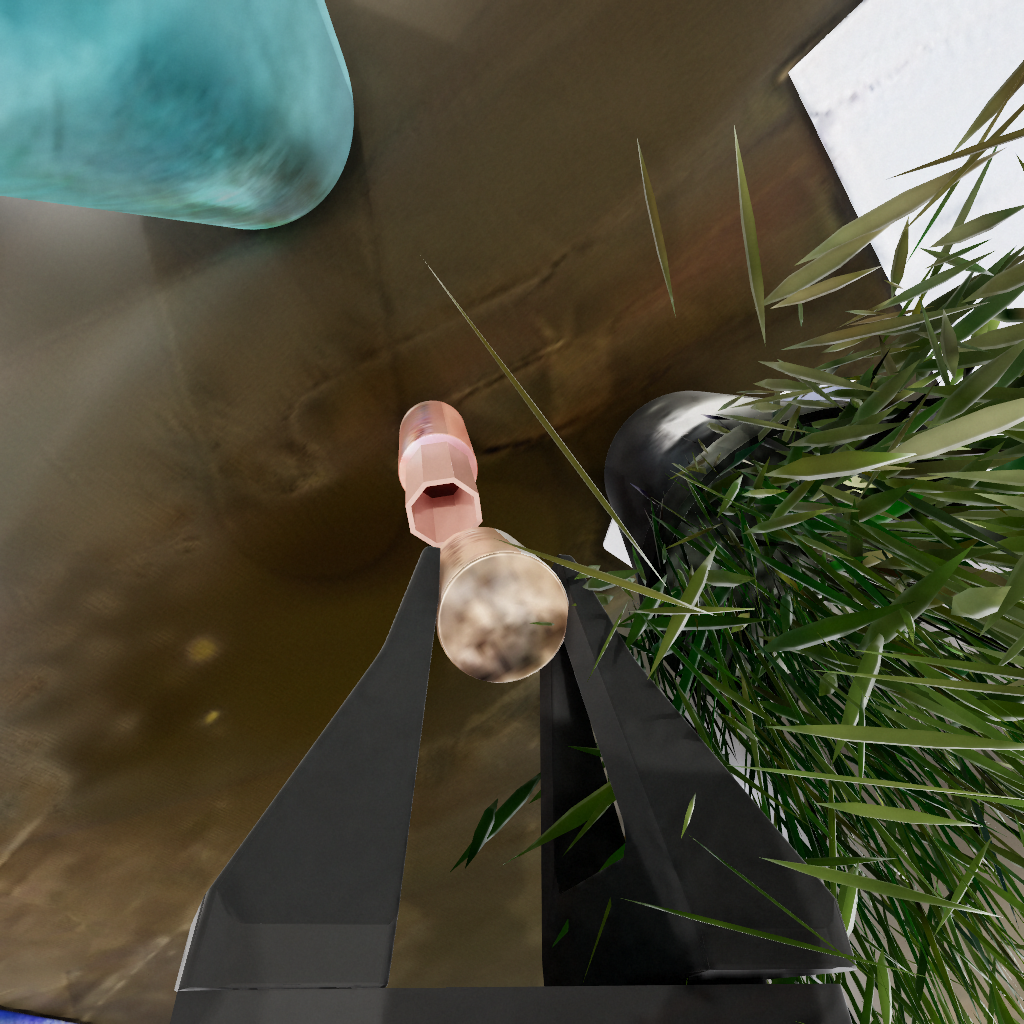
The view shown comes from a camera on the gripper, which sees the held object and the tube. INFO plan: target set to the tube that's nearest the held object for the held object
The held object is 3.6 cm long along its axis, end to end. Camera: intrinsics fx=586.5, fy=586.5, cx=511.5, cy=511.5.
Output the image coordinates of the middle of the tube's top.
[444, 513]
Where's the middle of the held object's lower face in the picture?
[480, 577]
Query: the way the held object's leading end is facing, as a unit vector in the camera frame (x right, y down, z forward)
[-0.19, -0.11, 0.98]
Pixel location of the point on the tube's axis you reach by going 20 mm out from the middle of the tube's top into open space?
[449, 547]
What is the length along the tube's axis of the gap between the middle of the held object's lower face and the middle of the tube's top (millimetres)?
16
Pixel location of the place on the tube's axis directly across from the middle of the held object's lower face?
[448, 540]
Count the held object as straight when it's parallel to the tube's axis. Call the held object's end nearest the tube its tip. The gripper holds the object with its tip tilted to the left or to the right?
The tip is tilted to the left.
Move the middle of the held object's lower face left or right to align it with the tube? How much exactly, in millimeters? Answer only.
6 mm left
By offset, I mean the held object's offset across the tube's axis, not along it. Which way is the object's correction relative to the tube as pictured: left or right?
Left
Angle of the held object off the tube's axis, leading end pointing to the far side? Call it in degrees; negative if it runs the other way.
+17
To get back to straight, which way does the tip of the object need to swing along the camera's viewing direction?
Toward the camera
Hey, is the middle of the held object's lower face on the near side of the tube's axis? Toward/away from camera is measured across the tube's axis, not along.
no
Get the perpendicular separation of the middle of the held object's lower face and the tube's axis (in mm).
13
